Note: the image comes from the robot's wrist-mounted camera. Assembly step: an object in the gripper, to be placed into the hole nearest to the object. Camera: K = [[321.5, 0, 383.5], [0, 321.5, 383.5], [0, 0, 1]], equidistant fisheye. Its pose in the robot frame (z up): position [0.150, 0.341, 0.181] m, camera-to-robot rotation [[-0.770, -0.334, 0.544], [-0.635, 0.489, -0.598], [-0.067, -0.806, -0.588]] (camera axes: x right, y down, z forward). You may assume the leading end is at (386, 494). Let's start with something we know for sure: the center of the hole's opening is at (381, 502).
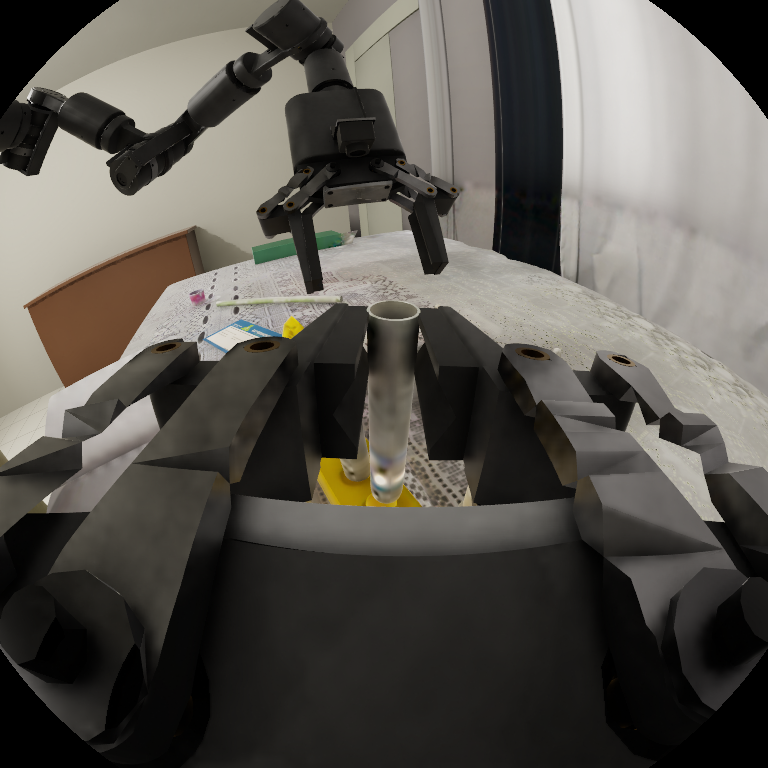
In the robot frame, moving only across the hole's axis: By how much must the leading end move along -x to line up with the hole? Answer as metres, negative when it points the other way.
-0.004

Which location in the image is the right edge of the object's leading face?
(399, 493)

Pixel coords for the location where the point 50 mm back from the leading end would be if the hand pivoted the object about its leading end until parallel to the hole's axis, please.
(378, 423)

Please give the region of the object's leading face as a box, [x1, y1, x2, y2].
[373, 484, 399, 505]

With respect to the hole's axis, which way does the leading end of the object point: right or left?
left

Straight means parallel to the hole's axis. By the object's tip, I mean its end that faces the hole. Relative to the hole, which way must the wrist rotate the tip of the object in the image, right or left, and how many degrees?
Right, 5 degrees

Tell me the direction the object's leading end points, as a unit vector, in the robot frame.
[0.06, 0.06, -1.00]

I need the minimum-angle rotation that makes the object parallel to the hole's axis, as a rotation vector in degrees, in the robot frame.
[-3, 4, 0]

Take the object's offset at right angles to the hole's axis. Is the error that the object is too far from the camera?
No

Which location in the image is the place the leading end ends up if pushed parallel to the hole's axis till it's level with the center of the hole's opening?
(387, 506)

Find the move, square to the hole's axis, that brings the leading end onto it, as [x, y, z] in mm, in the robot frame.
[4.3, 0.1, 0.0]

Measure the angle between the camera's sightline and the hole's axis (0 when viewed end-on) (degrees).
33 degrees

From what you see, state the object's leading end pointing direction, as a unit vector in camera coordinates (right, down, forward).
[-0.02, 0.81, 0.59]

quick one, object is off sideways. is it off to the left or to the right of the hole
to the right

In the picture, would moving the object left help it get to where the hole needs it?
Yes

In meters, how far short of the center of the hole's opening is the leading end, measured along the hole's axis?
0.012 m
